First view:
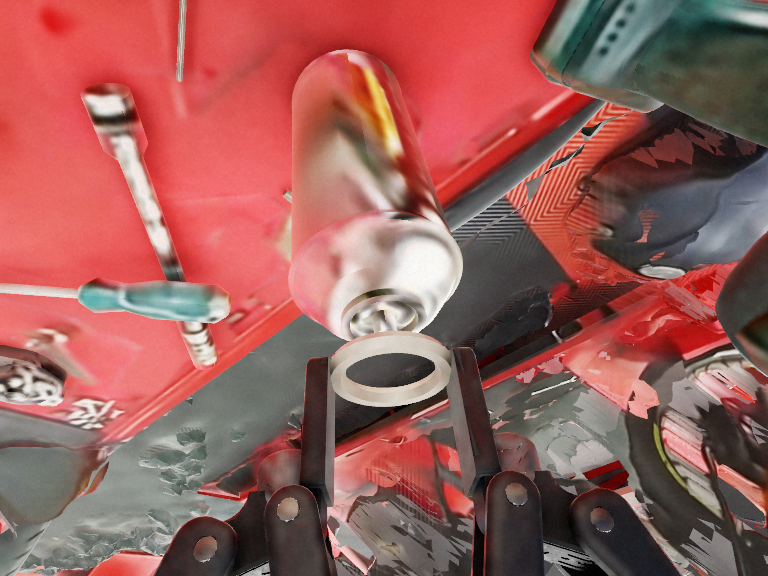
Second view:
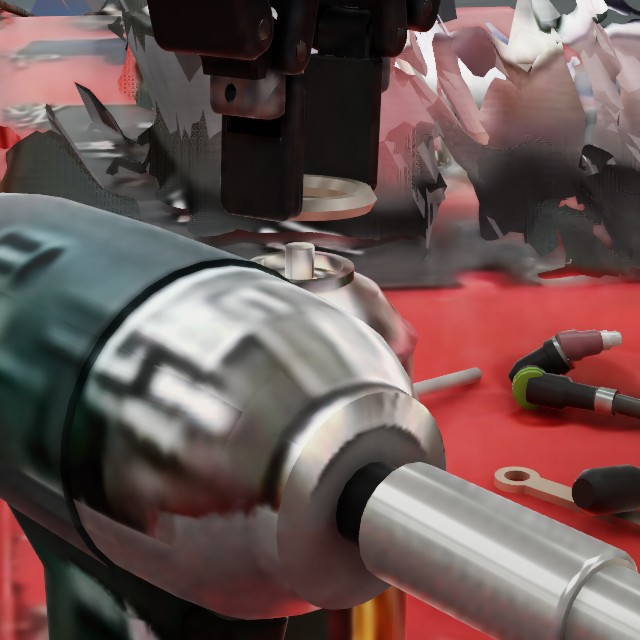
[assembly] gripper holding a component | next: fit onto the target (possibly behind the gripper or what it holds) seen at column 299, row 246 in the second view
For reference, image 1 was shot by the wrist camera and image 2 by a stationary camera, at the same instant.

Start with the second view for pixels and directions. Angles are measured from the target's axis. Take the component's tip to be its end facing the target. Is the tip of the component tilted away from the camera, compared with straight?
No
